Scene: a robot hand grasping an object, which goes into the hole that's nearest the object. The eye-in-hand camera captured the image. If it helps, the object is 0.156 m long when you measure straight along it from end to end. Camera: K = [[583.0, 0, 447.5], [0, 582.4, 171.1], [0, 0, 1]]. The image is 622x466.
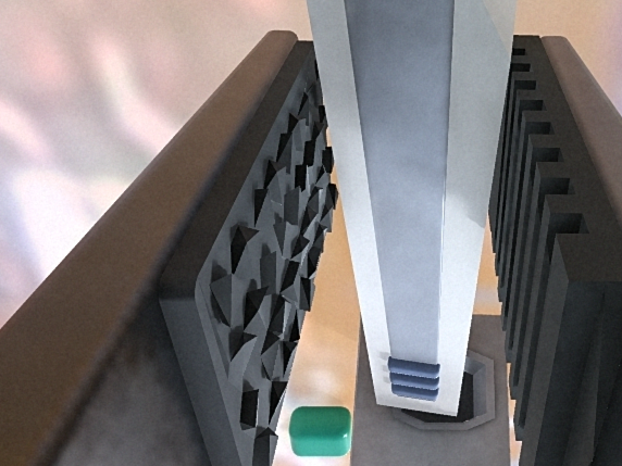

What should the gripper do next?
Tilt the object's rear end 3.9° right and 11.9° down in the image, pivoting on its leading end. Move the object 6.2 mm right and 0.7 mm up in the image. Then slide it straight in.

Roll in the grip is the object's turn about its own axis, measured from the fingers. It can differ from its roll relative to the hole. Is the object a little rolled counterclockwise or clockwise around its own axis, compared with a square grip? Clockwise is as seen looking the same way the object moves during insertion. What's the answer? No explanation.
Clockwise
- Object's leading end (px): (420, 388)
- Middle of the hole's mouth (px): (444, 387)
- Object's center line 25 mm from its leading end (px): (419, 351)
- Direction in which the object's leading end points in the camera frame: [-0.03, 0.61, 0.79]
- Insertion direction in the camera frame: [-0.10, 0.43, 0.90]

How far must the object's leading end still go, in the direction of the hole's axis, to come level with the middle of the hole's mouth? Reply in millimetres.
Unclear when looking along the axis: probably 0 to 12 mm. A look from the side would settle it.
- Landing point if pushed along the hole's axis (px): (419, 390)
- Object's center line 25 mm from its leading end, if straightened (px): (427, 377)
